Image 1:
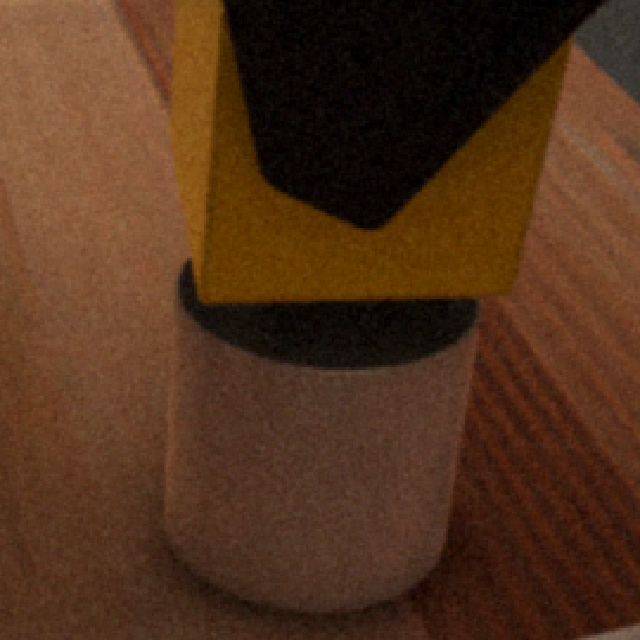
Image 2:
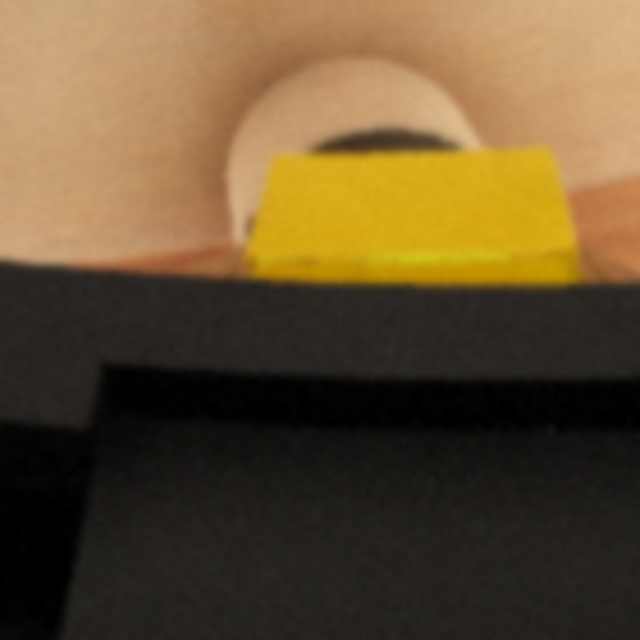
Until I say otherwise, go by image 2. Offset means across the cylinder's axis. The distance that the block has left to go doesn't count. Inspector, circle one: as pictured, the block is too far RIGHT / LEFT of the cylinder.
Right

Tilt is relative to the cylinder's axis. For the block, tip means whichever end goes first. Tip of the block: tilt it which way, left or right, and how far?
8° to the left

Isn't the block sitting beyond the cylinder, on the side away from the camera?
Yes

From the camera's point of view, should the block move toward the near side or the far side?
Toward the near side.

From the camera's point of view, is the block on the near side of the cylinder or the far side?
The far side.
